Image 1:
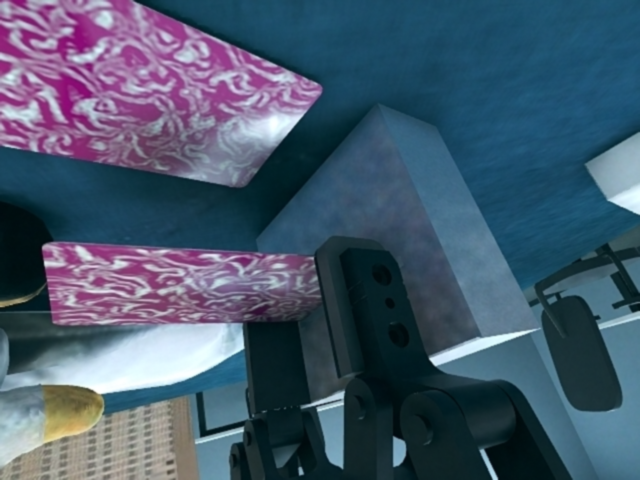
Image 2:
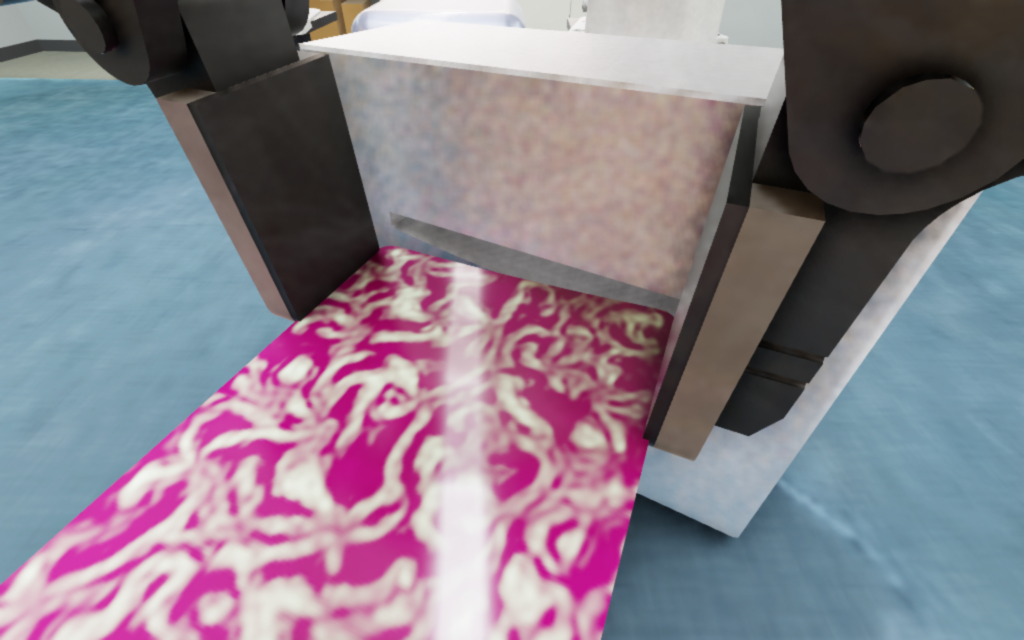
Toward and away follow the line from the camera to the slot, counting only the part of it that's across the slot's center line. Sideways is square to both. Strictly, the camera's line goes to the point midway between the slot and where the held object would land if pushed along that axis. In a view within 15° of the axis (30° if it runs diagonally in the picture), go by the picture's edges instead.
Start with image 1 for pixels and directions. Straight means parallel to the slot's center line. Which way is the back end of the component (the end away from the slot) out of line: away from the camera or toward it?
Away from the camera
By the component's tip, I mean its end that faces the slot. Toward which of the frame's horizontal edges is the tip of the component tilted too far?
Toward the bottom edge
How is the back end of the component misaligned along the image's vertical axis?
Tilted up
